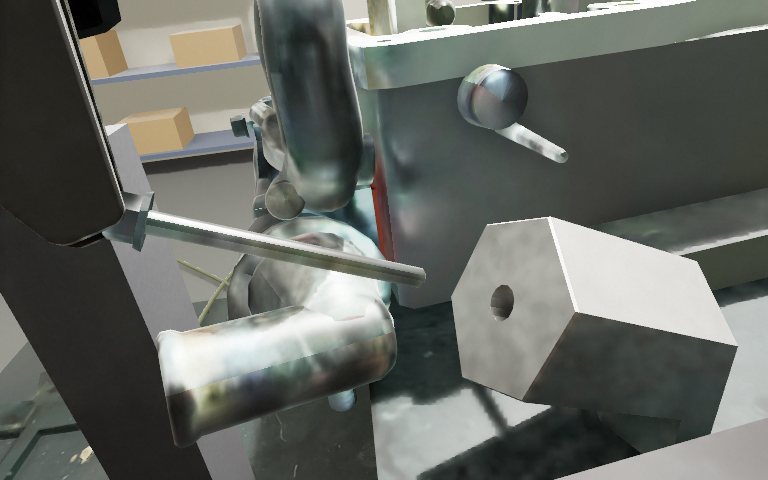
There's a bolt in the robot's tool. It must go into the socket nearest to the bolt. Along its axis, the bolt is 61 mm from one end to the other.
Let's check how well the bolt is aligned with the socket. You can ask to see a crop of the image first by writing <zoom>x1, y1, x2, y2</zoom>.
<zoom>280, 170, 550, 440</zoom>
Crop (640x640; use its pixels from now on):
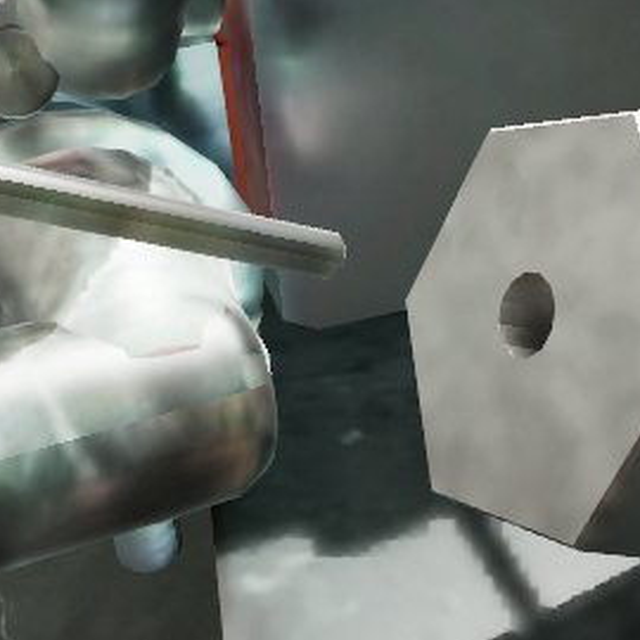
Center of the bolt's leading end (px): (336, 257)
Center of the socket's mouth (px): (525, 314)
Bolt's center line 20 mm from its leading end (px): (129, 214)
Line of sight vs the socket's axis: 53 deg
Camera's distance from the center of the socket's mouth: 11.6 cm
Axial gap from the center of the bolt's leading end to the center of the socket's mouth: 22 mm
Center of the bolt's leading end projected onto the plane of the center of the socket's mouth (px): (527, 297)
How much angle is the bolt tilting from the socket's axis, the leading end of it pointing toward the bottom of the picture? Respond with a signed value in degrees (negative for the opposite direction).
0
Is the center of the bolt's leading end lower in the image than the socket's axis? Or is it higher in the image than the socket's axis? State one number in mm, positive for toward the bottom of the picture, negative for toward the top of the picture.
-2
